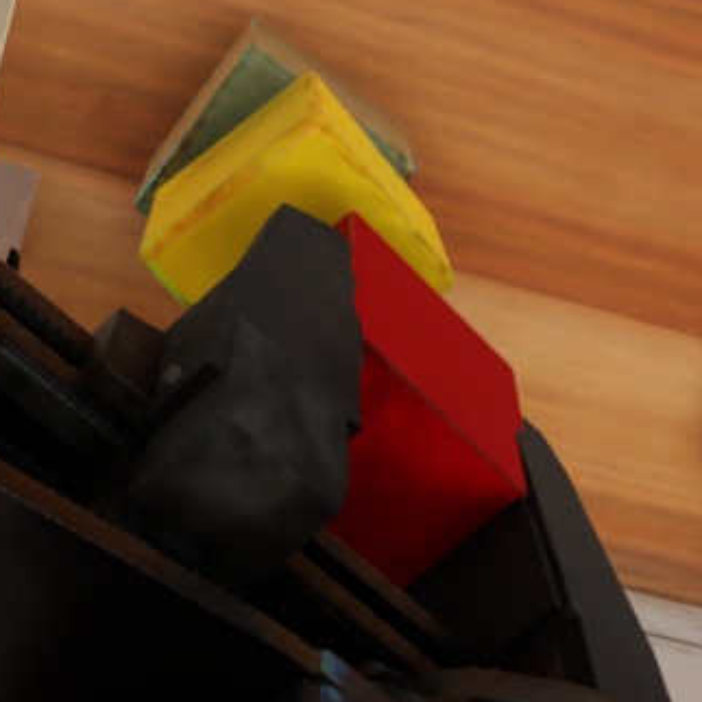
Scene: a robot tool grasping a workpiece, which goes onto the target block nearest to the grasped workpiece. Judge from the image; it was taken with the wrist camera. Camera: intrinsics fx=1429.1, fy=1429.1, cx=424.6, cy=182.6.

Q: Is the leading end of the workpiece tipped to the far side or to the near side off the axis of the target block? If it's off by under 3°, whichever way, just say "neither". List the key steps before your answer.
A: If it were straight, the workpiece would be seen about 22° from end-on
It's seen about 30° from end-on
Its rear end leans 30 - 22 = 8° to the far side, so its leading end points to the near side
Answer: near side

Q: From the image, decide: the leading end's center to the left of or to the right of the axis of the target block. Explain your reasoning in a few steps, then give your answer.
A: Leading end at [349, 358], target block at [299, 270]
Gap along the axis ≈ 7.5 mm
Pushed straight on, it lands at [345, 335]
Its miss has a component of 39.4 px right
Scale that way ≈ 7.97 px/mm
Offset = 39.4 / 7.97 = 4.9 mm
Answer: right

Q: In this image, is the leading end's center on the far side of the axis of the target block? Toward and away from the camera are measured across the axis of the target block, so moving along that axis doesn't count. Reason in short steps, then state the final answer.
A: Leading end at [349, 358], target block at [299, 270]
Gap along the axis ≈ 7.5 mm
Pushed straight on, it lands at [345, 335]
Its miss has a component of 69.9 px to the far side
Scale that way ≈ 7.48 px/mm
Offset = 69.9 / 7.48 = 9.3 mm
Answer: yes

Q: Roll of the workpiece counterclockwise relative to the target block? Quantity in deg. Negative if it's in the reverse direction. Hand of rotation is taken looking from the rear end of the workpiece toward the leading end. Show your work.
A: Across its leading end, its midline runs from [266, 424] to [435, 289]
Matched to the target block, that would run from [260, 418] to [440, 295]
So it's rolled about 5° counterclockwise
Answer: 5
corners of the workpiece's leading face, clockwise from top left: [181, 347], [351, 205], [514, 368], [346, 498]
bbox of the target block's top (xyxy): [133, 110, 461, 421]
